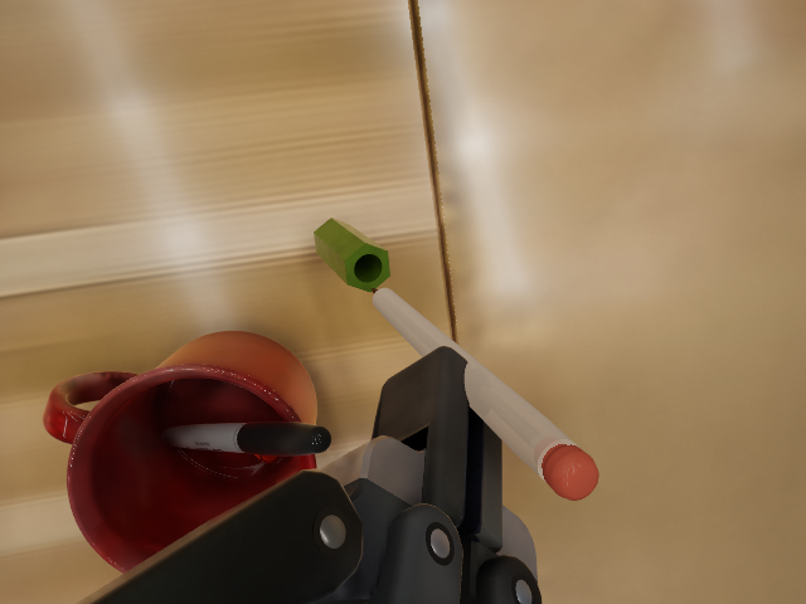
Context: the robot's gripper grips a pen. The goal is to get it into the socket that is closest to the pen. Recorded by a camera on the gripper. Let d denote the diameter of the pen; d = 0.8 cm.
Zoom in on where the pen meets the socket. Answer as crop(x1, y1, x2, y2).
crop(320, 210, 450, 340)
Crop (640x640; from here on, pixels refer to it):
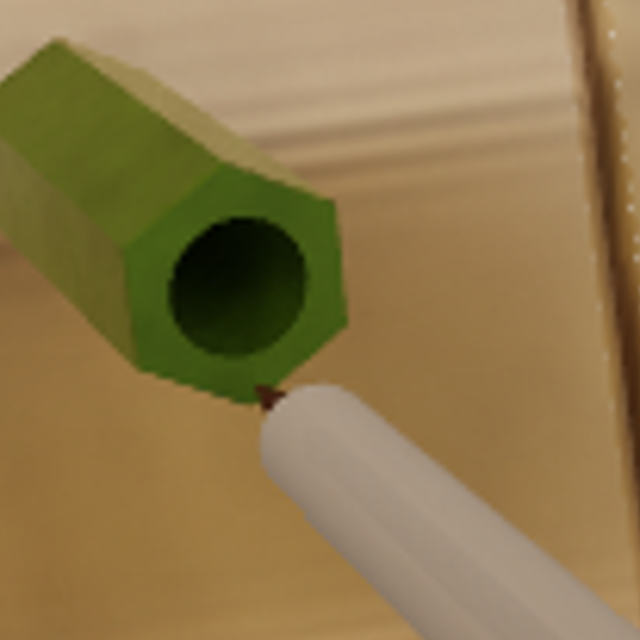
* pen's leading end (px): (259, 389)
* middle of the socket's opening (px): (239, 288)
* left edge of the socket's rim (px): (169, 296)
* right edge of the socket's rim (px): (307, 279)
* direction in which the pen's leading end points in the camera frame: [-0.29, -0.25, 0.92]
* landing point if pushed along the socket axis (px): (247, 377)

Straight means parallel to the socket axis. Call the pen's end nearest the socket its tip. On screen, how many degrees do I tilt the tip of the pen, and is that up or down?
6°, up

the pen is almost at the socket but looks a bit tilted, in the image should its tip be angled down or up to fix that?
its tip should be angled up.

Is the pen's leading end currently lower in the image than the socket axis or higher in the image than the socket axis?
lower

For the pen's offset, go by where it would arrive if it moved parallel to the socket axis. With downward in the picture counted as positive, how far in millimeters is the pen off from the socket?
+7 mm

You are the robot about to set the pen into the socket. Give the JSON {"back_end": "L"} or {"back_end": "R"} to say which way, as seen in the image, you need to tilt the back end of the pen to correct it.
{"back_end": "R"}
